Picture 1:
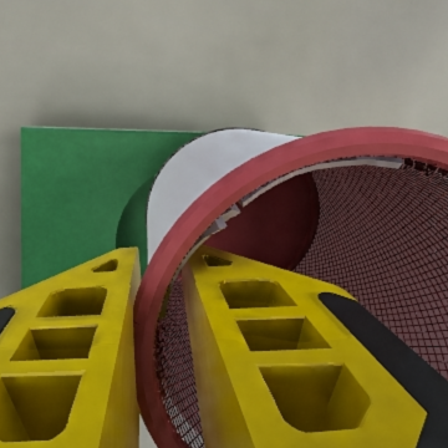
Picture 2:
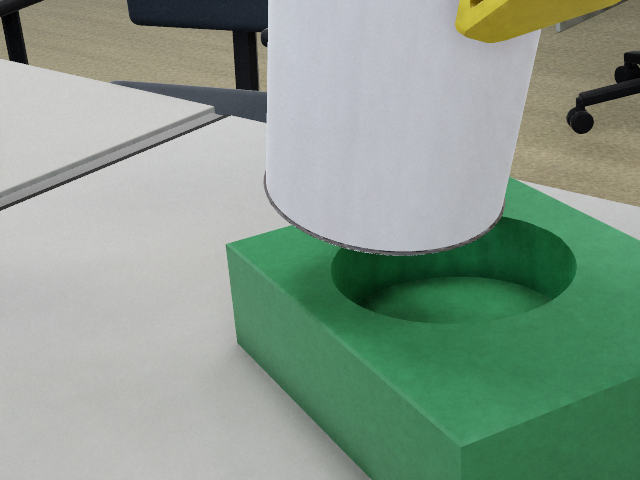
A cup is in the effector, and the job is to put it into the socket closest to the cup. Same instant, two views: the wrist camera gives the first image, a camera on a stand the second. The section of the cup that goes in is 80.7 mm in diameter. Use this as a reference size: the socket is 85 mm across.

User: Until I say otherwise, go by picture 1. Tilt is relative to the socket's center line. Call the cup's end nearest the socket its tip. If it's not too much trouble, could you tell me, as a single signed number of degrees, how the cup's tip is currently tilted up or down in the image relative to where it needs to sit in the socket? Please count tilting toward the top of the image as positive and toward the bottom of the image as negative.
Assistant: +3°
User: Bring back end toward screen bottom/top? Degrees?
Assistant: Toward screen top, 3°
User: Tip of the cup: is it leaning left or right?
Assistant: Right.
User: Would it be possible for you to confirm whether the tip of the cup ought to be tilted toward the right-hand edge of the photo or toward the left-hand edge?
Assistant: It ought to be tilted toward the left-hand edge.
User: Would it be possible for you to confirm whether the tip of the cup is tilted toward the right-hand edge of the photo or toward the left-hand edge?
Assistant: It is tilted toward the right-hand edge.
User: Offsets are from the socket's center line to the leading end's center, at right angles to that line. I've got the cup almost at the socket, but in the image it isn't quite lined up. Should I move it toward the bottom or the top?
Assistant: bottom
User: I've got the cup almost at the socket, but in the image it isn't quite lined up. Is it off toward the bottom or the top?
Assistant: top
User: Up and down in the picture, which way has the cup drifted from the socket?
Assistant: Up
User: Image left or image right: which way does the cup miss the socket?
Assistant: Image right
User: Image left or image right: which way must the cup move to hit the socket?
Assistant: Image left
